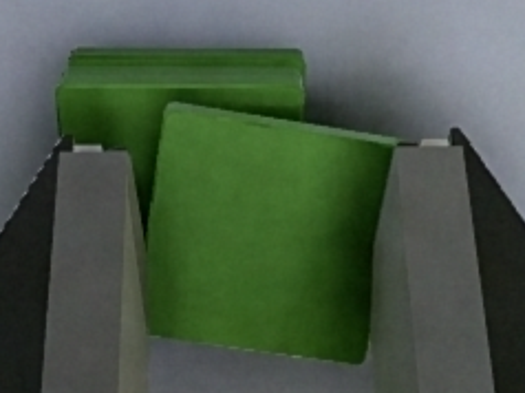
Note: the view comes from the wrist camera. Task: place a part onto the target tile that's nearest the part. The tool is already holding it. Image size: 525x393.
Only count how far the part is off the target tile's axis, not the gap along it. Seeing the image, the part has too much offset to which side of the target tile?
The right
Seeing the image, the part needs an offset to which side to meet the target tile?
The left
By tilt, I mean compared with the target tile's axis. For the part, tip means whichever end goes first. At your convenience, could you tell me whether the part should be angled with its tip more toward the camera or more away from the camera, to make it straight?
Toward
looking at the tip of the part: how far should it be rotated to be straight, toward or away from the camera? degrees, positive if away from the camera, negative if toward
-6°
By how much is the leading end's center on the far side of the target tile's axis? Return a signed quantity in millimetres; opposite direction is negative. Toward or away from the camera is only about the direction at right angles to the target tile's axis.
2.2
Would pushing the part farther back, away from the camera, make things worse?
Yes
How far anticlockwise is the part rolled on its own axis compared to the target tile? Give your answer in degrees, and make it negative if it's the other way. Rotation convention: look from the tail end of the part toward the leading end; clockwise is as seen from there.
-9
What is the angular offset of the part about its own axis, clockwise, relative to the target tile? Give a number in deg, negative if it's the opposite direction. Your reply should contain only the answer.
9
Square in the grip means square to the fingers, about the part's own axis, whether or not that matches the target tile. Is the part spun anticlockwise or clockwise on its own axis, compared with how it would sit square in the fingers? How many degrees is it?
10 deg clockwise
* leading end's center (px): (269, 234)
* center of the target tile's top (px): (182, 196)
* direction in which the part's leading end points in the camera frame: [-0.04, -0.43, 0.90]
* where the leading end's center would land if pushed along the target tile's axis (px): (267, 213)
